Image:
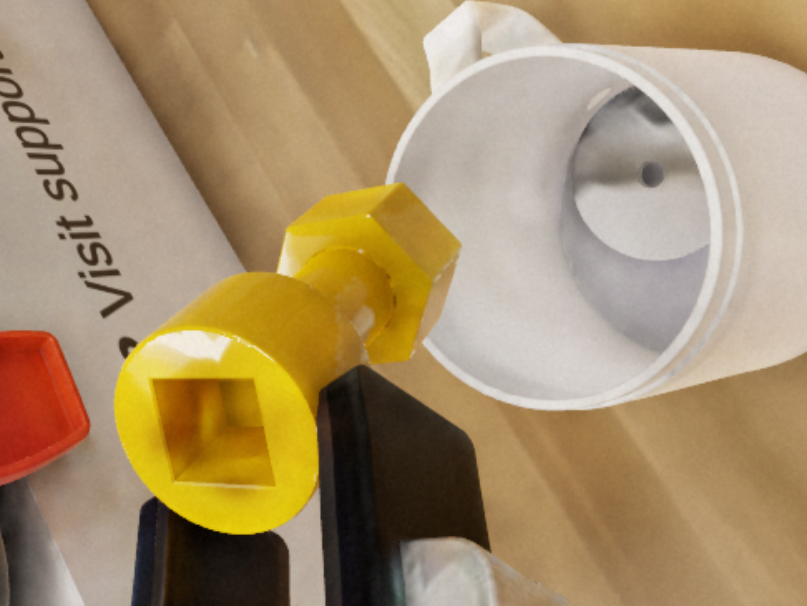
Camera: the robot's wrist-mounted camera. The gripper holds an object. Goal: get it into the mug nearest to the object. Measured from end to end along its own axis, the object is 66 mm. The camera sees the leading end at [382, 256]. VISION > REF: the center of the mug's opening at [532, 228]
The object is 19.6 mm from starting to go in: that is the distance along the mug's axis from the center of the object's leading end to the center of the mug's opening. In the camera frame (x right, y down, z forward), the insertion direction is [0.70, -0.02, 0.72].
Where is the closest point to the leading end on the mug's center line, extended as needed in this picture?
[474, 231]
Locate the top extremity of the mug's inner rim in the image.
[516, 58]
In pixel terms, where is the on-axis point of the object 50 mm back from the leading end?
[266, 379]
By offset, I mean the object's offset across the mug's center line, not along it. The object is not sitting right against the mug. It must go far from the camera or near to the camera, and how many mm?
Near to the camera, by 18.1 mm.
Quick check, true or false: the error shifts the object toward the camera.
False
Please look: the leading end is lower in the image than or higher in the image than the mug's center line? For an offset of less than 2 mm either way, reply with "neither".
Lower
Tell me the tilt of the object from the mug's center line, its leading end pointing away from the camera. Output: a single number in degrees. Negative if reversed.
14
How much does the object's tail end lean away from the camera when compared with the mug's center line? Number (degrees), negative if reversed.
-14
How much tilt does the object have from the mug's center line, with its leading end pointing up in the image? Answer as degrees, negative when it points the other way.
17
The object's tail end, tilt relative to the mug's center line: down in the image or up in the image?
Down
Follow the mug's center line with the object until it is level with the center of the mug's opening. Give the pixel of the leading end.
[444, 251]
